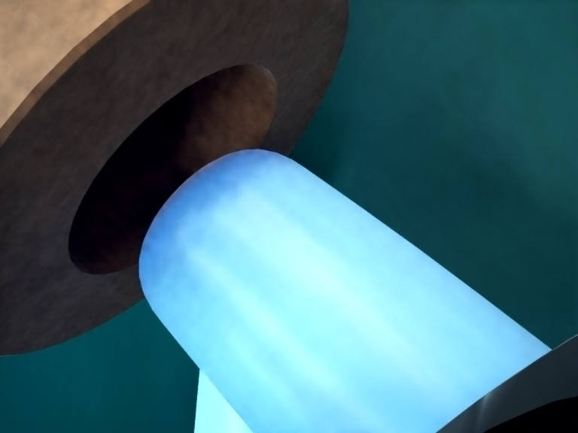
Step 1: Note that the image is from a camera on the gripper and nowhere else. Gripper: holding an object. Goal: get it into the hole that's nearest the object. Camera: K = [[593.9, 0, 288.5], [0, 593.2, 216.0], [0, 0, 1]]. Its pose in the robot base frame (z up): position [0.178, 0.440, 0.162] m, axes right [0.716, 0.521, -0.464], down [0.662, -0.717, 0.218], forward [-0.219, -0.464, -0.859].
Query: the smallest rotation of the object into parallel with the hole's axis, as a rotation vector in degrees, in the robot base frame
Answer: [0, -2, 0]

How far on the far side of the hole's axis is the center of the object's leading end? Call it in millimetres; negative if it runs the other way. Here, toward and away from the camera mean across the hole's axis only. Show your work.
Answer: Leading end at (186,199), hole at (183,176)
Gap along the axis ≈ 1.9 mm
Pushed straight in, it lands at (178,191)
Its miss has a component of 7.0 px to the far side
Scale that way ≈ 2.48 px/mm
Offset = 7.0 / 2.48 = 2.8 mm
=> 2.8

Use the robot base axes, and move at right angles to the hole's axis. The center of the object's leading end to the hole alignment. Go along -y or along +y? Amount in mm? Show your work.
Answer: Move toward the bottom of the picture ≈ -2.2 mm, along [0.00, -0.83, 0.55]
Move to the far side ≈ -2.8 mm, along [0.00, -0.55, -0.83]
y: -2.2 × -0.83 + -2.8 × -0.55 = 3.4 mm
=> 3.4 mm +y

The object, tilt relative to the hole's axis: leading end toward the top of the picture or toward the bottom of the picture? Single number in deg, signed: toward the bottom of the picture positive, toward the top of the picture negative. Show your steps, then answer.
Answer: Leading end at (186,199)
30 mm back along its center line: (329,331)
If it were straight, that would be at (326,334)
The difference has a component of 4.0 px toward the top of the picture
At about 6.87 px/mm, that's 4.0 / 6.87 = 0.6 mm
Its back end leans asin(0.6 / 30) = 1° that way, so its leading end points toward the bottom of the picture
=> 1

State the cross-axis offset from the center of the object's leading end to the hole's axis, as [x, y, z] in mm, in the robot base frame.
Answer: [0.0, 3.4, 1.1]

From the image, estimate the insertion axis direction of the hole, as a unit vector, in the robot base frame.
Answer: [-1.00, 0.00, 0.00]

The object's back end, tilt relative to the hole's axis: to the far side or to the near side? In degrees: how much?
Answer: 1° to the far side

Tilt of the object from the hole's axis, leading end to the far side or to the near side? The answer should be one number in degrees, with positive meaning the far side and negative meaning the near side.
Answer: -1

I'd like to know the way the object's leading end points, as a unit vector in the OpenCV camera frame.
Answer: [-0.73, -0.65, 0.19]
